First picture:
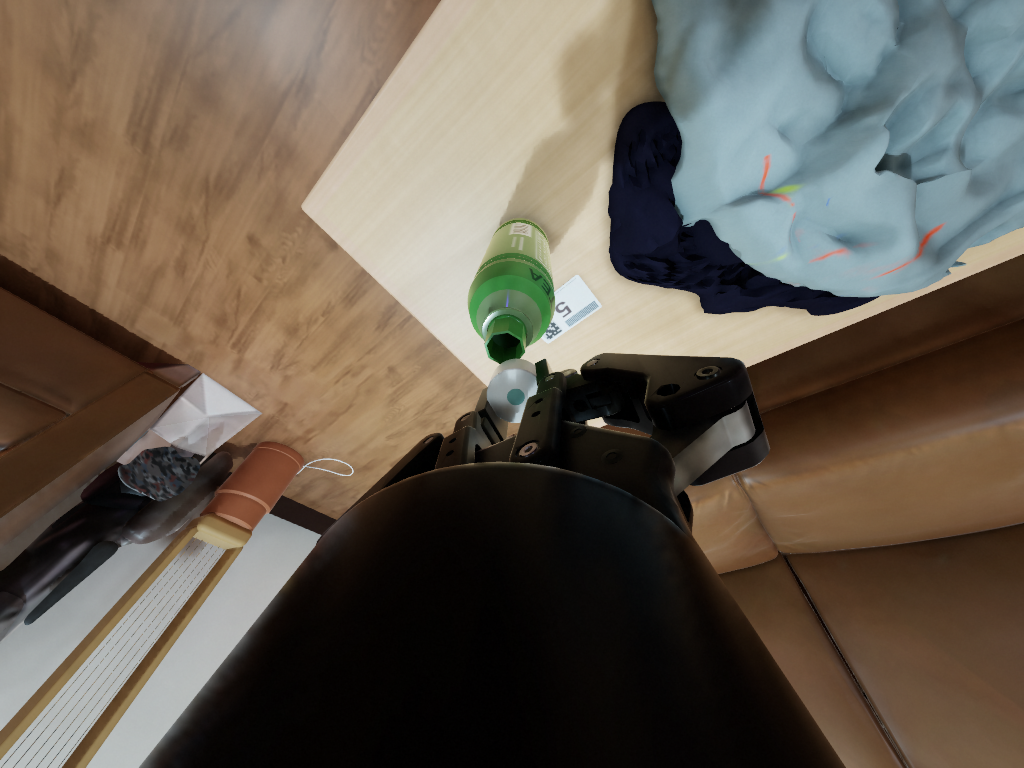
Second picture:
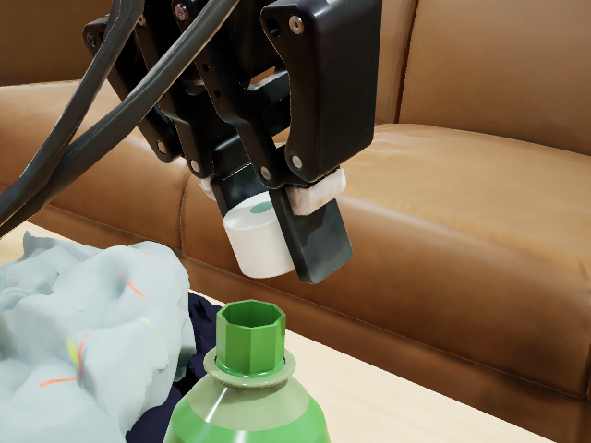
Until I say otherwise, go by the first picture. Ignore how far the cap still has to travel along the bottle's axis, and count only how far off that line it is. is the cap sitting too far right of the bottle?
yes
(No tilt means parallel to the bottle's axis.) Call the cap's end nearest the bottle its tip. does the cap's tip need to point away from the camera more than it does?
no
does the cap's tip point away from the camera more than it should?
yes
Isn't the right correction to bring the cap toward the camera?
Yes
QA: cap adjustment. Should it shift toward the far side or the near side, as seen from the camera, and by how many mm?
Near side, 11 mm
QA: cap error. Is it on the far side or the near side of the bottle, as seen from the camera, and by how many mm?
Far side, 11 mm
